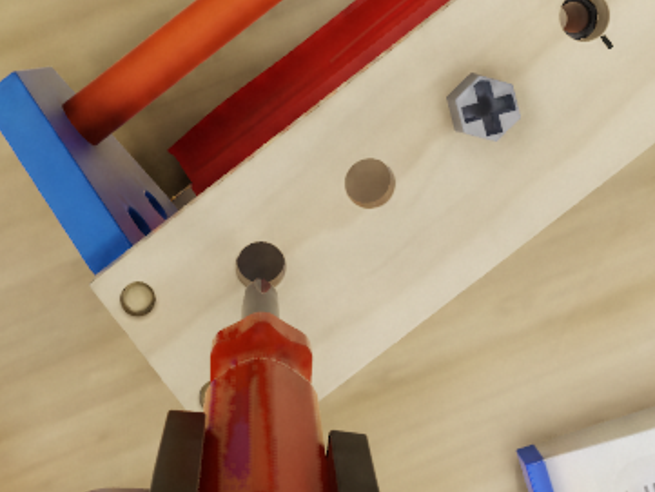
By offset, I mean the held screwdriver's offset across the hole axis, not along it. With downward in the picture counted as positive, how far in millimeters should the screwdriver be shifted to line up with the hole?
-5 mm
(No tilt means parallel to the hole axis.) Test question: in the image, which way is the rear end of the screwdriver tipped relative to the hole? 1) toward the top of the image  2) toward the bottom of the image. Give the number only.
2
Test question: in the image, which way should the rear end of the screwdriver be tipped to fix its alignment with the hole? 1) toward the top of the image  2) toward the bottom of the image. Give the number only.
1
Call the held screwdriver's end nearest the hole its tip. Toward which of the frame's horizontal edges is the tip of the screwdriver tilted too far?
Toward the top edge
